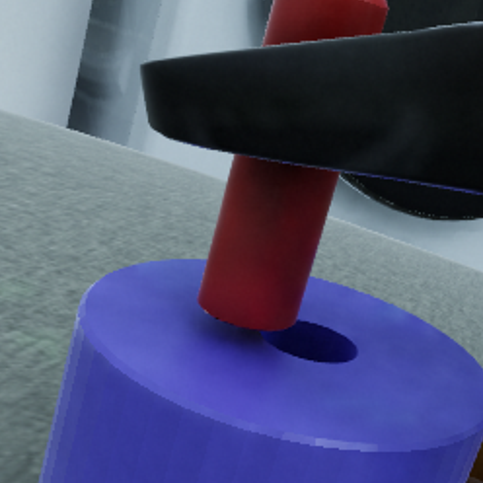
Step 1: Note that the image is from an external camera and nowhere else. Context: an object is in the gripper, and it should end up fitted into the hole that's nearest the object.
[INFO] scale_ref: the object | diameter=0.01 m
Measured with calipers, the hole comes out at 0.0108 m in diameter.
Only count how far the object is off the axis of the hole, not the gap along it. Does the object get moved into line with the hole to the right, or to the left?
right
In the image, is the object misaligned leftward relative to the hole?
Yes
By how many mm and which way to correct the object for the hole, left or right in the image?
7.1 mm right
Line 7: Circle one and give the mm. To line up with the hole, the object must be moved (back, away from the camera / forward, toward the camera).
Back, away from the camera, 2.1 mm
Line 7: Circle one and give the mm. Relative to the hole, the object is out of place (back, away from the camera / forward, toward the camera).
Forward, toward the camera, 2.1 mm
